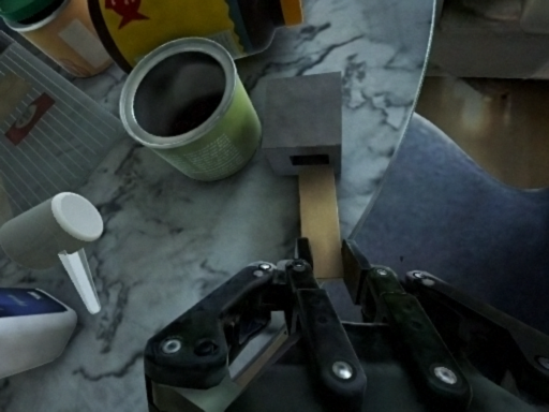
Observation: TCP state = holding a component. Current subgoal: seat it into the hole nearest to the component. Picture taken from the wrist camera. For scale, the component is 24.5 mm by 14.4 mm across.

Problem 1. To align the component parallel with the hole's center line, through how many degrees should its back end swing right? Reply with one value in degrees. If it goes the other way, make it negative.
-5
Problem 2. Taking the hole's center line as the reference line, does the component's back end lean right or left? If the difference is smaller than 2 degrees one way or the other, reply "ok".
Right
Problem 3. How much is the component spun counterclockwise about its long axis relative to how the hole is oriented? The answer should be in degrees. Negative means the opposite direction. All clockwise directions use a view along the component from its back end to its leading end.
-3
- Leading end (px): [315, 173]
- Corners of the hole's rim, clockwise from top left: [288, 155], [328, 154], [329, 164], [292, 165]
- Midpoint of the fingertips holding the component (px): [322, 251]
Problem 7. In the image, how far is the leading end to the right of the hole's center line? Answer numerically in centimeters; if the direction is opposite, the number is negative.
0.5
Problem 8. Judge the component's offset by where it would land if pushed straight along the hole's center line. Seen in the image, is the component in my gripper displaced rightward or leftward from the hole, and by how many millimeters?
Rightward, 5 mm
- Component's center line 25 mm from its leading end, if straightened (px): [315, 206]
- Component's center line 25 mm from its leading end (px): [318, 205]
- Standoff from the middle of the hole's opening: 0.4 cm
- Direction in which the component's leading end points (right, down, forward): [0.00, -0.92, 0.39]
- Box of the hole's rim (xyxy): [288, 154, 329, 165]
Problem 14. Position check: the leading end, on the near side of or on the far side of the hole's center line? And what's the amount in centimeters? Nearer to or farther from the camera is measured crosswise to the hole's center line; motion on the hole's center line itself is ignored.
1.4 cm to the far side
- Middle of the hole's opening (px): [309, 160]
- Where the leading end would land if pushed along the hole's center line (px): [315, 168]
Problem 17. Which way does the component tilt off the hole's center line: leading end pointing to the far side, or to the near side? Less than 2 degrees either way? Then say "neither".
Far side
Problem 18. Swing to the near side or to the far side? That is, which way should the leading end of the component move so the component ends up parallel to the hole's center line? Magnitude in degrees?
7 degrees to the near side
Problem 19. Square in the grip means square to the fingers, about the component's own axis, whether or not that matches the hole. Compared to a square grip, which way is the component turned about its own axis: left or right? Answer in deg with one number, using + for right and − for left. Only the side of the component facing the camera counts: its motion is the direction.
-11
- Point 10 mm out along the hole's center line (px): [309, 173]
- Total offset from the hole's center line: 1.5 cm
